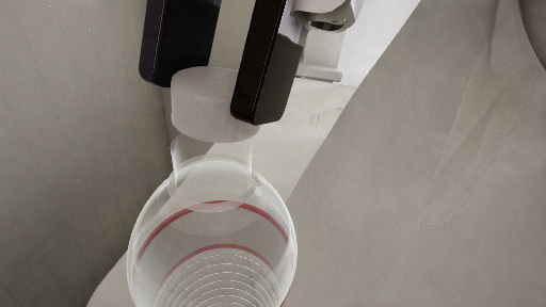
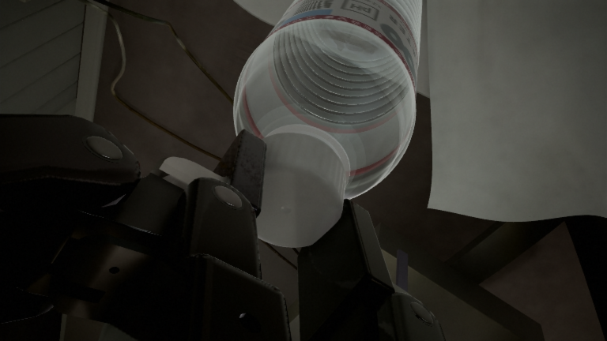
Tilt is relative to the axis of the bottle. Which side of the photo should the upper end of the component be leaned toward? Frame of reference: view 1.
The left.

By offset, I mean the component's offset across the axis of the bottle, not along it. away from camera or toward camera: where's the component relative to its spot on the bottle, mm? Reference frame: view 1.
away from camera, 8.3 mm

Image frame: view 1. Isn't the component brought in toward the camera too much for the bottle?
No

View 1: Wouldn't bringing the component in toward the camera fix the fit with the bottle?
Yes

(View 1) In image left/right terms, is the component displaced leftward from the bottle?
No

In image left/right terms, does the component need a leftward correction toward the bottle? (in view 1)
Yes

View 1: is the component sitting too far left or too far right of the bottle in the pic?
too far right

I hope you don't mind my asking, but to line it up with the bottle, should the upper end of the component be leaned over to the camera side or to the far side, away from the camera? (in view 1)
Far side

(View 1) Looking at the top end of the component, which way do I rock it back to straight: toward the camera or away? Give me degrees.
Away from the camera, 2°

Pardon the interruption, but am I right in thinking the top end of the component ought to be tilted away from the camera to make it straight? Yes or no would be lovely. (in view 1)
Yes
